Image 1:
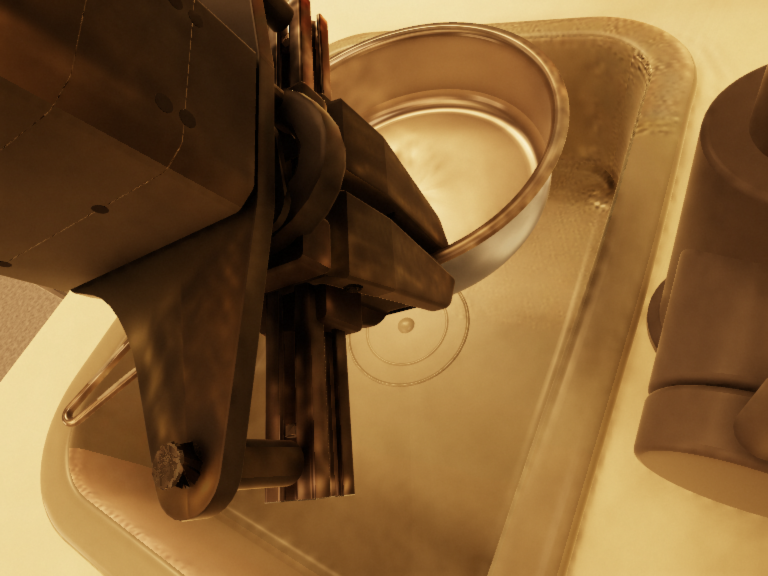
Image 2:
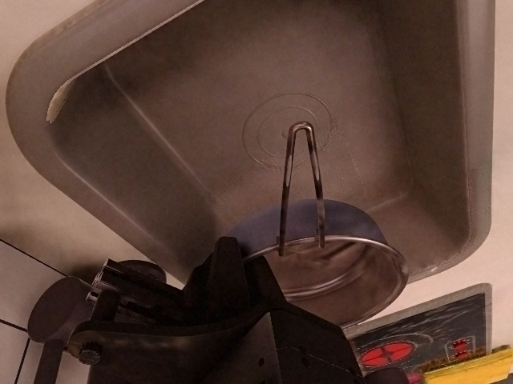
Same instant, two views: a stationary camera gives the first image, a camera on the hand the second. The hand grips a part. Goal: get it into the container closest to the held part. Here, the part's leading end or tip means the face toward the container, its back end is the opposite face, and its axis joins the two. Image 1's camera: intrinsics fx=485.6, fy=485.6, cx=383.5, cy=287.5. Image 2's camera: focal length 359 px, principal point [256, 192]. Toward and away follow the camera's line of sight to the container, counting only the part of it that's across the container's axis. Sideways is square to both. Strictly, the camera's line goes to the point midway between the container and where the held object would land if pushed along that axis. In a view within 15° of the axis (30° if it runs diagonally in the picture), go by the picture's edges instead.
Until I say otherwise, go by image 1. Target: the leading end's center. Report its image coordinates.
[412, 196]
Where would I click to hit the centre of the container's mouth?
[353, 245]
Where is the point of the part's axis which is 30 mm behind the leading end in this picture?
[384, 128]
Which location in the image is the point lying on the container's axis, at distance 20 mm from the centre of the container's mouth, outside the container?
[328, 209]
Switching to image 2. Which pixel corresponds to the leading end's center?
[296, 250]
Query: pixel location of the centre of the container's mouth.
[311, 208]
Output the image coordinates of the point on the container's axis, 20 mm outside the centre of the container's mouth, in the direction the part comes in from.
[322, 239]
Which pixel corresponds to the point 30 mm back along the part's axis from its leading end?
[307, 301]
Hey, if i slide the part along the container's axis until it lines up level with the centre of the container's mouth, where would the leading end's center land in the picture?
[293, 240]
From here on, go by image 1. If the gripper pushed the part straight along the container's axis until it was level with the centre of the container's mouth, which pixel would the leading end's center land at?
[418, 209]
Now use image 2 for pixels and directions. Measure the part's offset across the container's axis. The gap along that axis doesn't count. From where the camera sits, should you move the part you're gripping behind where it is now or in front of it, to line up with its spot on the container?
In front
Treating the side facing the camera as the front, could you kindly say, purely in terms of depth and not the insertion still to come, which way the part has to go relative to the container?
Toward the front
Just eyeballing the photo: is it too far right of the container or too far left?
It's too far left.
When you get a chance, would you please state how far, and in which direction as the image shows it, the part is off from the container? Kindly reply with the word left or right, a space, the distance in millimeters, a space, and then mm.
left 14.3 mm
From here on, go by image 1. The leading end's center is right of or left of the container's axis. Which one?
right
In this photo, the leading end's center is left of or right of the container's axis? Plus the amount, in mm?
right, 26.0 mm
